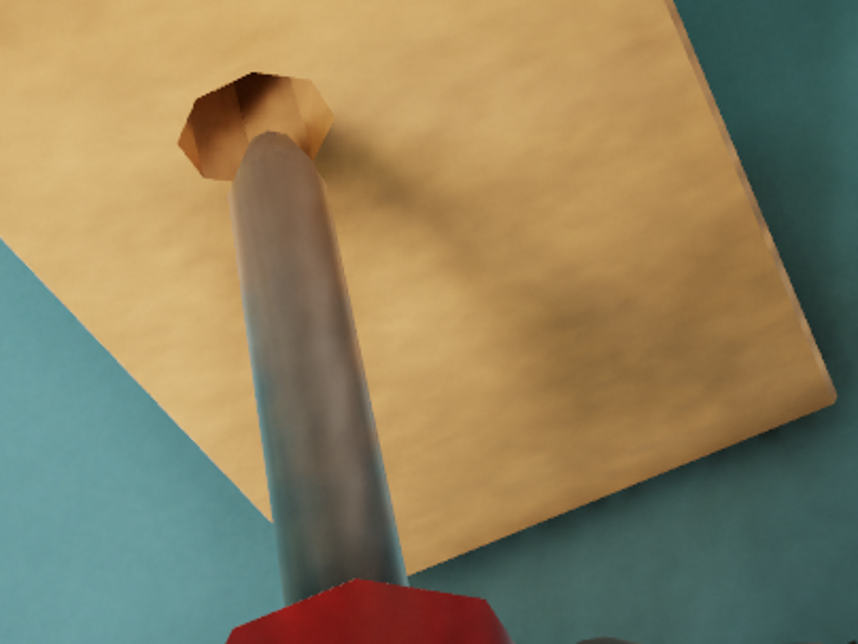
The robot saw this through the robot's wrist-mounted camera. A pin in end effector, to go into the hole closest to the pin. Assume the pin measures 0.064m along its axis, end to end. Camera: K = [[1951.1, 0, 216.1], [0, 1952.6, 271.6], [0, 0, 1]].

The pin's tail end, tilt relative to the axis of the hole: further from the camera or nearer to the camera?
nearer
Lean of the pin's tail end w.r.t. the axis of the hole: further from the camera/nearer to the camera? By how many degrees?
nearer, 11°
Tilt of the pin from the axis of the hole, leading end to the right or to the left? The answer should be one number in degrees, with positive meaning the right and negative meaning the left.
3
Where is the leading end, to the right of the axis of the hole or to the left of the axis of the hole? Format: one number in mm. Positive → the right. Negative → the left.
0.5
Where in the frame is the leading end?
(269, 147)
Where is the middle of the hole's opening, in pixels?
(256, 130)
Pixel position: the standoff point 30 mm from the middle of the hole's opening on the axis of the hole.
(375, 583)
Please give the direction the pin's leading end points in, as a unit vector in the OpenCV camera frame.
[-0.08, -0.63, 0.77]
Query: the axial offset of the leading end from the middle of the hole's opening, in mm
1.5 mm
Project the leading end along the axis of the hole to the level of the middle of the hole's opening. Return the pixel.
(264, 128)
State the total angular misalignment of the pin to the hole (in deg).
11°
